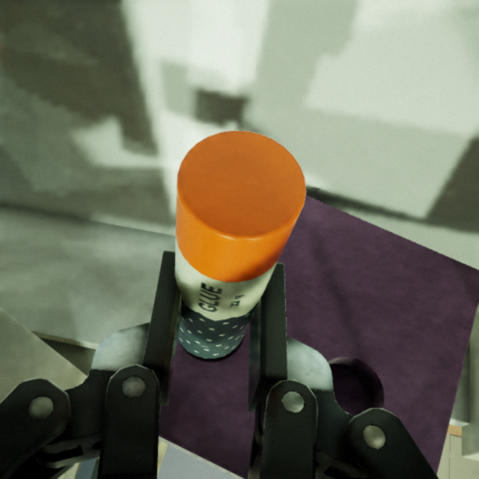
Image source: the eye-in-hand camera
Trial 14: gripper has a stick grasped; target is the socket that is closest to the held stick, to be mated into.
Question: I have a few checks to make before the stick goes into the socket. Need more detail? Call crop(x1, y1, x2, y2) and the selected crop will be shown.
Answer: crop(100, 200, 360, 460)
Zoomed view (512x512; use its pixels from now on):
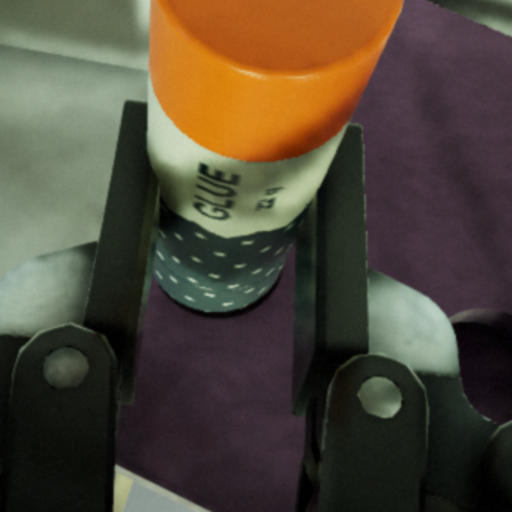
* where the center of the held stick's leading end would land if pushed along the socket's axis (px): (212,268)
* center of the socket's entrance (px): (218,250)
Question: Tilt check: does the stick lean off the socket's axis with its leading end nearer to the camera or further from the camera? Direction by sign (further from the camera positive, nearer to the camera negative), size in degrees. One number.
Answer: -1
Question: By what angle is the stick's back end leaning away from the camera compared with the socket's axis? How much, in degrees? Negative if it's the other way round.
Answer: 1
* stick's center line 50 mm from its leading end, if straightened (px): (232,138)
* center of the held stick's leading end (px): (216,242)
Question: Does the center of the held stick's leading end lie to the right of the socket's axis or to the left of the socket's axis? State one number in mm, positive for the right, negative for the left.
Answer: -0.6
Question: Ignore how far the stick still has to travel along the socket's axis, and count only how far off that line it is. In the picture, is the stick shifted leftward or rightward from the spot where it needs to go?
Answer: It's shifted leftward.
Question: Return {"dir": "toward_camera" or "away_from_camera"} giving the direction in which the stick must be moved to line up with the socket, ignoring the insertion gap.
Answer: {"dir": "away_from_camera"}
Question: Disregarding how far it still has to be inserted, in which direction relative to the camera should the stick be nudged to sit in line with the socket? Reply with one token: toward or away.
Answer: away
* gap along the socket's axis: 17.3 mm
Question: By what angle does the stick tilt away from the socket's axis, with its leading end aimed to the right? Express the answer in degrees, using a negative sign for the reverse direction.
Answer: -1
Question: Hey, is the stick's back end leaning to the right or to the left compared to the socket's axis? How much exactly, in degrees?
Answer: right, 1°
